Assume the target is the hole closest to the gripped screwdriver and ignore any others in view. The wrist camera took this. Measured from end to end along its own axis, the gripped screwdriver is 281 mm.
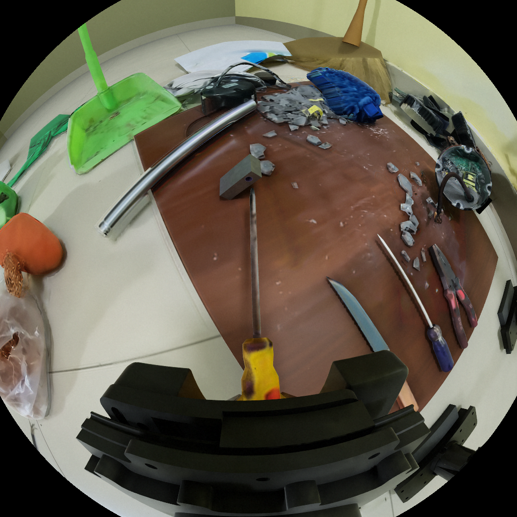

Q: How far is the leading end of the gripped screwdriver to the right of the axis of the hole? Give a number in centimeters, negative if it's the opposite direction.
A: 0.32

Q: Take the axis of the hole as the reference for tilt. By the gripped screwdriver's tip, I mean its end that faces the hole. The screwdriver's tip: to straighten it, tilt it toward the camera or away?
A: Toward, by 5°.

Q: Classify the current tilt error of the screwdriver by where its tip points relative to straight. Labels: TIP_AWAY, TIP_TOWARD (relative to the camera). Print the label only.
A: TIP_AWAY
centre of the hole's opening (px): (248, 179)
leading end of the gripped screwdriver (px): (252, 188)
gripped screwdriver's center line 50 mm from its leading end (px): (254, 226)
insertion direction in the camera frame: [-0.08, -0.94, 0.32]
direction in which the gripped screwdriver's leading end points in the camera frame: [-0.06, -0.91, 0.41]
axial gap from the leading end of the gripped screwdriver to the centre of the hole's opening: 1.75 cm
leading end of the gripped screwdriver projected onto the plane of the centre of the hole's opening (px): (251, 177)
